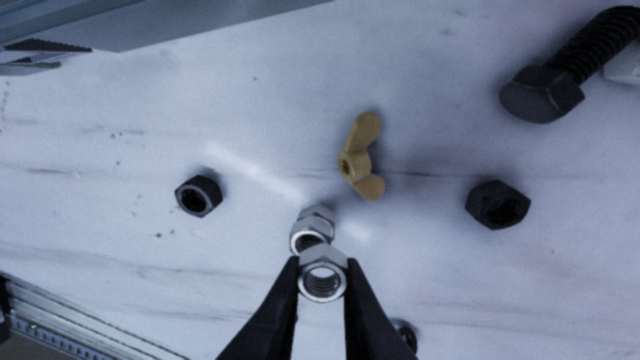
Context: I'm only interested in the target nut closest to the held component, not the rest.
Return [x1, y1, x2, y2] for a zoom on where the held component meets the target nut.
[240, 190, 390, 340]
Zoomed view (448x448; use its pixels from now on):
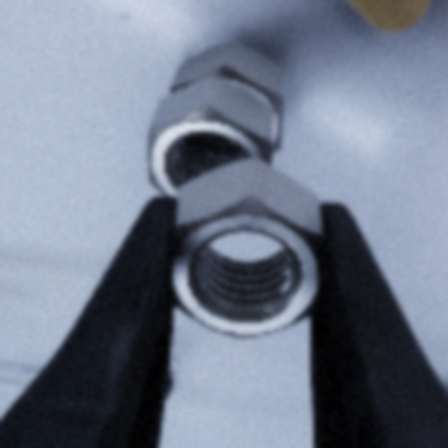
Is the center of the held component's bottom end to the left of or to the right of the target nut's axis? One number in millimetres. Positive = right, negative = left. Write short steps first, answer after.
Leading end at (246, 221), target nut at (207, 168)
Gap along the axis ≈ 12.3 mm
Pushed straight on, it lands at (253, 170)
Its miss has a component of 46.3 px right
Scale that way ≈ 5.35 px/mm
Offset = 46.3 / 5.35 = 8.7 mm
=> 8.7
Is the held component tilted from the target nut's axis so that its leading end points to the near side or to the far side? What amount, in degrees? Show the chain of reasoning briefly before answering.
Leading end at (246, 221)
10 mm back along its center line: (245, 266)
If it were straight, that would be at (239, 272)
The difference has a component of 6.2 px to the near side
At about 4.67 px/mm, that's 6.2 / 4.67 = 1.3 mm
Its tail end leans asin(1.3 / 10) = 7° that way, so its leading end points to the far side
=> far side, 7 degrees
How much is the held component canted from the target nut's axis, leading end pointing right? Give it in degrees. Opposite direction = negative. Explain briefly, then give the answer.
Leading end at (246, 221)
10 mm back along its center line: (245, 266)
If it were straight, that would be at (239, 272)
The difference has a component of 4.6 px right
At about 6.58 px/mm, that's 4.6 / 6.58 = 0.7 mm
Its tail end leans asin(0.7 / 10) = 4° that way, so its leading end points left
=> -4
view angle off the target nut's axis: 43 degrees
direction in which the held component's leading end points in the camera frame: [0.03, -0.29, 0.96]
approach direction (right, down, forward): [0.12, -0.40, 0.91]
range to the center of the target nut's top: 12.1 cm
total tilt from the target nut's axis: 9 degrees
